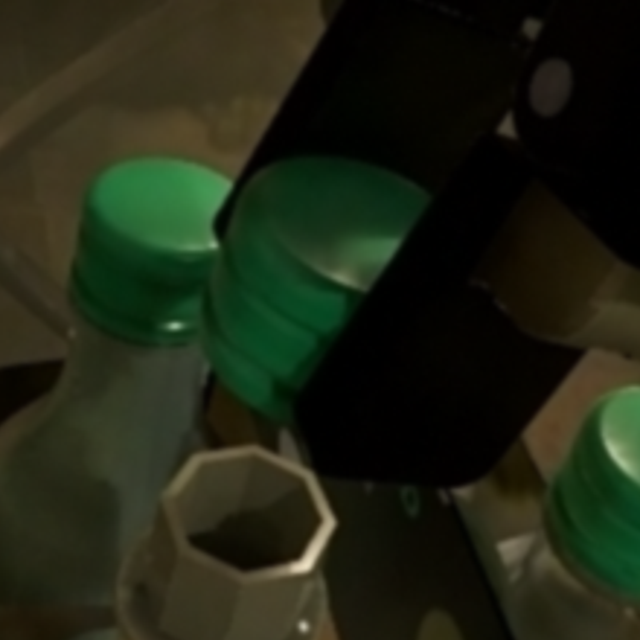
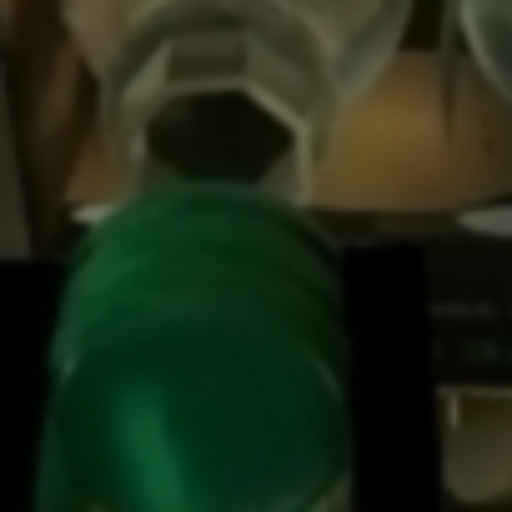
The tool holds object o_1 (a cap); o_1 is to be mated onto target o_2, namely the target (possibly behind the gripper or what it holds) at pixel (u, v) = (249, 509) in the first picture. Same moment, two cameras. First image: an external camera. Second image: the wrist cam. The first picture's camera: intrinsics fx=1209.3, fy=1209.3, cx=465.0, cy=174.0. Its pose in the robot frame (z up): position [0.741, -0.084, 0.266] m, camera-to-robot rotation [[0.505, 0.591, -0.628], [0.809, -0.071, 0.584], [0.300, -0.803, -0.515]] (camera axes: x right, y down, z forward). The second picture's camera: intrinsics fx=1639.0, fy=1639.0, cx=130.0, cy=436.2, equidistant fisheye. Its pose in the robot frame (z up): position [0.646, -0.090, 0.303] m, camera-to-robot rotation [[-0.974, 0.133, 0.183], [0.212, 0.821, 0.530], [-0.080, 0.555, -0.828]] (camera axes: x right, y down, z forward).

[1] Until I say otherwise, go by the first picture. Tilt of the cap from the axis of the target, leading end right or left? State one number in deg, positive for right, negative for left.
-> -3
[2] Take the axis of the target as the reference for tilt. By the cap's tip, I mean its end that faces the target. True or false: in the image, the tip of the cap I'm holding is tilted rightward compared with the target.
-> False
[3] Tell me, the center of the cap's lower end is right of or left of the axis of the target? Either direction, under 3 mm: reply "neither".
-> neither
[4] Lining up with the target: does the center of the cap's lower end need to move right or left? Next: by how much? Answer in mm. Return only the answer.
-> Left, 1.3 mm
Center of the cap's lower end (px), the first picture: (313, 348)
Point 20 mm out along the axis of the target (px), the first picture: (288, 386)
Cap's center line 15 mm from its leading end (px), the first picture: (357, 238)
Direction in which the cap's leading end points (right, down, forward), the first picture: [-0.36, 0.80, 0.48]
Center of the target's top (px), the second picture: (215, 168)
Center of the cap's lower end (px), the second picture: (210, 307)
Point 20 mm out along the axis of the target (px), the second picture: (207, 261)
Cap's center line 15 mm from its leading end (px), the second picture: (204, 412)
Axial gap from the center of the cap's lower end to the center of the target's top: 25.2 mm
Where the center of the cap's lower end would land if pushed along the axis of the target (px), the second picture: (220, 183)
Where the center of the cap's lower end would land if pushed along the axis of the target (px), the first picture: (262, 505)
